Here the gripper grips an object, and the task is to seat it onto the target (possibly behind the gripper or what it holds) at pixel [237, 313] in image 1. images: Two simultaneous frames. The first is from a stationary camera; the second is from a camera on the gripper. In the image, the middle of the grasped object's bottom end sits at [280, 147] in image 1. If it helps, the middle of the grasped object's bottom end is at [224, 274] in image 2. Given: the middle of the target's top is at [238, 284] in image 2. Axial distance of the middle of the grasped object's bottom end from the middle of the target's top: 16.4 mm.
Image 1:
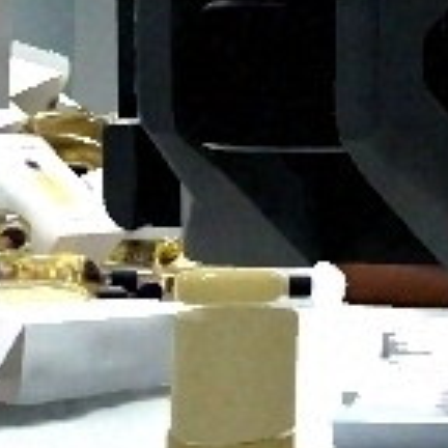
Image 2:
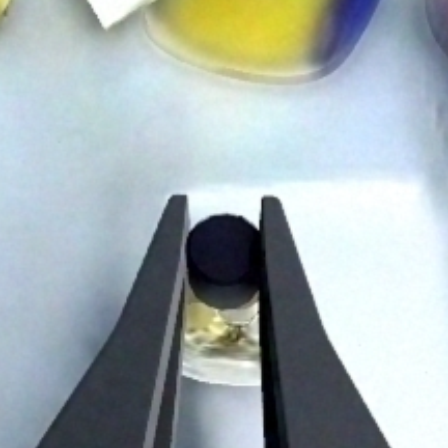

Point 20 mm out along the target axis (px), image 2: [239, 255]
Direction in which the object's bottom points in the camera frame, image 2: [0.02, 0.57, 0.82]
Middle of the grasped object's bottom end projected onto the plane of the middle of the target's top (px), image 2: [225, 296]
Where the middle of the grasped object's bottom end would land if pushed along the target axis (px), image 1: [275, 310]
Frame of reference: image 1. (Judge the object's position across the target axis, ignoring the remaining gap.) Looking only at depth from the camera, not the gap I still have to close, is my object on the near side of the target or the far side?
It's on the far side.
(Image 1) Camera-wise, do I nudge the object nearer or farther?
nearer
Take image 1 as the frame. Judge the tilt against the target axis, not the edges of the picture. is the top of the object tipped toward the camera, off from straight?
yes
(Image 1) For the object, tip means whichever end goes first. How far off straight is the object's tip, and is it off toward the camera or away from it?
4°, away from the camera
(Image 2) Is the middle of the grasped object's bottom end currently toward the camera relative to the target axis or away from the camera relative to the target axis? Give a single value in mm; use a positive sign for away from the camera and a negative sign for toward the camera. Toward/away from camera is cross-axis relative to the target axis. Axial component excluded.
-2.9
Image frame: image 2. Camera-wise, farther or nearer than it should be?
Nearer
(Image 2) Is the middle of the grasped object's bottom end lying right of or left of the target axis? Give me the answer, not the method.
Left
